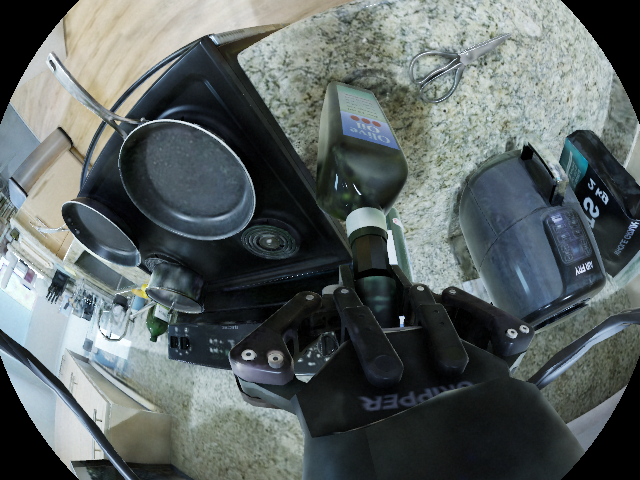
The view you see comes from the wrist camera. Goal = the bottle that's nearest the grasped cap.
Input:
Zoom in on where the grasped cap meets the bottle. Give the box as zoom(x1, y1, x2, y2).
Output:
zoom(330, 230, 430, 330)
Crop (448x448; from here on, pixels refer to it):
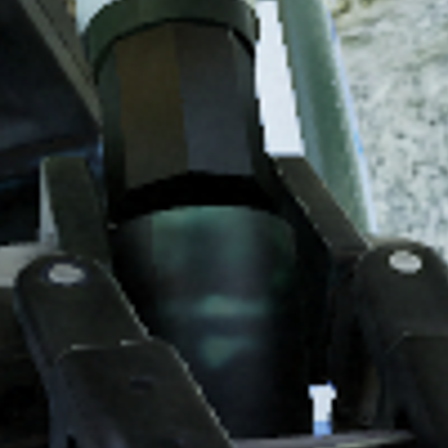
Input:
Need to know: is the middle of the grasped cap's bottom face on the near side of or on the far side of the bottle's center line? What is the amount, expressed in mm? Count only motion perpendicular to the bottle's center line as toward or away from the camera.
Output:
0 mm
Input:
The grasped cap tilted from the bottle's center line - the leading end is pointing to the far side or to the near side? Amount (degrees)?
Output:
Near side, 4°
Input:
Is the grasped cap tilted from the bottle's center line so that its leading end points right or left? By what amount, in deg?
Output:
0°
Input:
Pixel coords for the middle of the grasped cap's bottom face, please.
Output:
x=190, y=247
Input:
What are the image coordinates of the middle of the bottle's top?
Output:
x=190, y=211
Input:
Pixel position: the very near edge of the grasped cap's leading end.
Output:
x=186, y=207
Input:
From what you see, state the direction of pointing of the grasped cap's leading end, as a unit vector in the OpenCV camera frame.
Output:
[0.01, -0.84, 0.54]
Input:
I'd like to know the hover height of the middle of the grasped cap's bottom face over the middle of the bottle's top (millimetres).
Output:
6 mm
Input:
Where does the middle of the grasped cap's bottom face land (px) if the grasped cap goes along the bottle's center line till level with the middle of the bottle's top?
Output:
x=187, y=213
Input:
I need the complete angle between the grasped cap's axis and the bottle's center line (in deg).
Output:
4°
